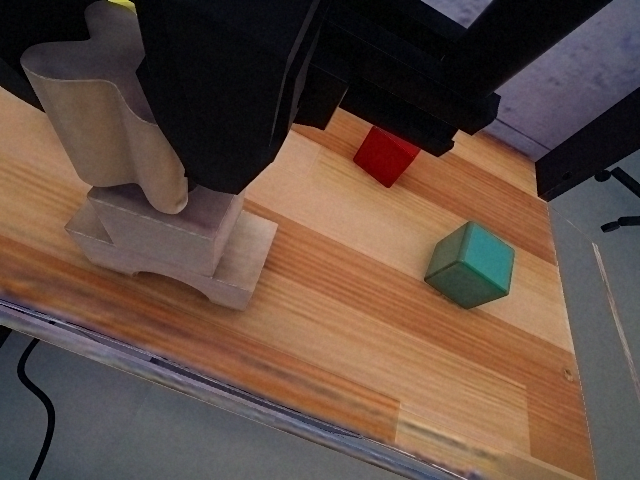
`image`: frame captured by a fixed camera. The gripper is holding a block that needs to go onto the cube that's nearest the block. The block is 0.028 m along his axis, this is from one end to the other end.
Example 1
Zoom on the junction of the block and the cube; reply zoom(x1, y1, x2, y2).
zoom(0, 0, 370, 370)
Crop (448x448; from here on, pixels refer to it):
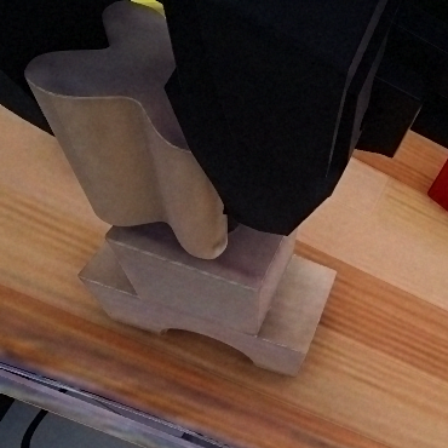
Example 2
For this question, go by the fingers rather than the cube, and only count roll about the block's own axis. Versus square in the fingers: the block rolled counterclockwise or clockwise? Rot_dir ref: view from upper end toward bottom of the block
Counterclockwise
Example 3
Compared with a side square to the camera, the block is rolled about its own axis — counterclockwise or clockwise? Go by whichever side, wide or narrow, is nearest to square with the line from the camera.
Clockwise
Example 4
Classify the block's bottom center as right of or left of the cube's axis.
Left
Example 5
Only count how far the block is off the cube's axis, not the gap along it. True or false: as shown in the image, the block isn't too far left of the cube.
False
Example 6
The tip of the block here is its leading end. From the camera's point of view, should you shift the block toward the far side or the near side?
The near side
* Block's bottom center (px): (184, 197)
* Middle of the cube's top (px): (216, 211)
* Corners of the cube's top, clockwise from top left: (179, 140), (306, 192), (258, 292), (98, 236)
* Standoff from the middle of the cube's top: 2 mm
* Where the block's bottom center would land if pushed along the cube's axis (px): (186, 204)
